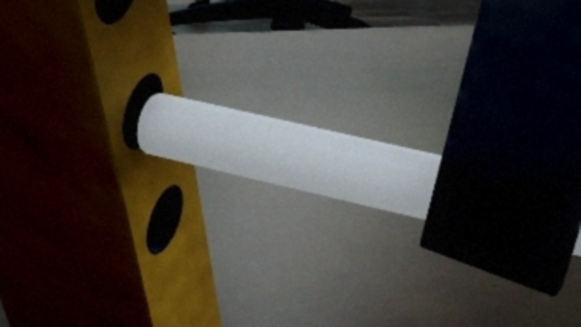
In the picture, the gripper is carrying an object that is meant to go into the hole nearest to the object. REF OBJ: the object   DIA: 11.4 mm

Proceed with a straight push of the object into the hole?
No. Tilt the object's rear end 4° down in the image, pivoting on its leading end. Shift the object 1.6 mm up in the image. Then slide it straight in.
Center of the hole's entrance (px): [143, 111]
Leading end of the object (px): [150, 122]
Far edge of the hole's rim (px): [158, 115]
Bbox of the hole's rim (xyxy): [124, 76, 161, 145]
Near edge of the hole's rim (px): [127, 106]
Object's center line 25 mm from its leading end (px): [274, 150]
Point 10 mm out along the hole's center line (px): [191, 125]
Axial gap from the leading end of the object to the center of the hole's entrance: 1.9 mm
